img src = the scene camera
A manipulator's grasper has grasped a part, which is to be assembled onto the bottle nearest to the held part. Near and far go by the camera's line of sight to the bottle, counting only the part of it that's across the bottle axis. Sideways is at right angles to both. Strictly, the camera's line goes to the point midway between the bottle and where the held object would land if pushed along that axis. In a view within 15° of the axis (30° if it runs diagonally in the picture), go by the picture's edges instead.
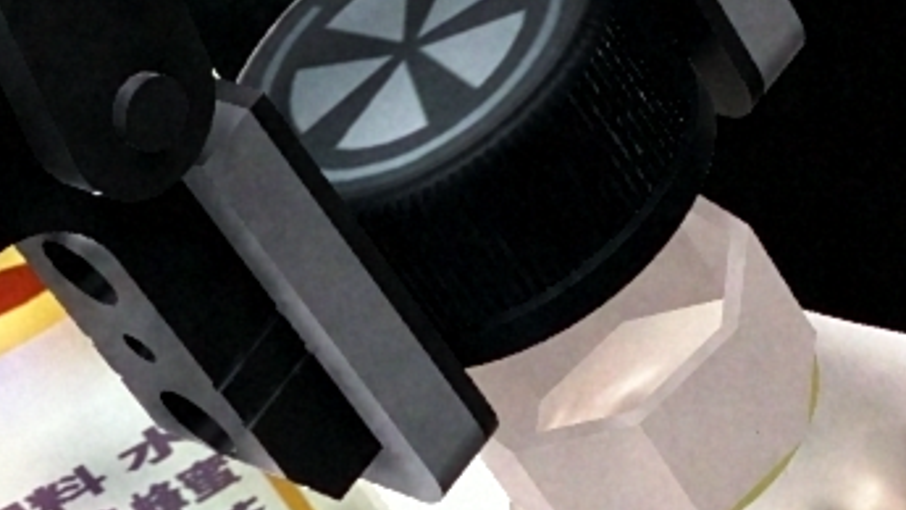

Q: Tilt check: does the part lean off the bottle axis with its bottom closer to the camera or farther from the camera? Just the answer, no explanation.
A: Closer

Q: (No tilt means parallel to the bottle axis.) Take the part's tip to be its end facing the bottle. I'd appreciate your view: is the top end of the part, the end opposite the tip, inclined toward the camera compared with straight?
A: No

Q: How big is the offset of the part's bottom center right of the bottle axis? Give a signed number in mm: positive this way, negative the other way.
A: -0.1

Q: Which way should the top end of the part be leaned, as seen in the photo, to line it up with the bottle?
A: Right

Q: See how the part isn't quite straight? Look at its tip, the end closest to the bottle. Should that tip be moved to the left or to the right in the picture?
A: Left

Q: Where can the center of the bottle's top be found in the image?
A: (590, 311)

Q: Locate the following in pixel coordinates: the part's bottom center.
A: (518, 204)

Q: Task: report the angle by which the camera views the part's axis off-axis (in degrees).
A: 55°

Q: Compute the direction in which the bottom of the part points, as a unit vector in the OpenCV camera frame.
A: [0.49, 0.66, 0.56]

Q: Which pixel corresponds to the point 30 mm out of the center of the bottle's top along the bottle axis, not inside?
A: (409, 34)

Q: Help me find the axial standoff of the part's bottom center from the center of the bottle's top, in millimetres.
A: 12.2 mm

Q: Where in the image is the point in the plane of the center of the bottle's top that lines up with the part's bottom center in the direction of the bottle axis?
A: (589, 313)
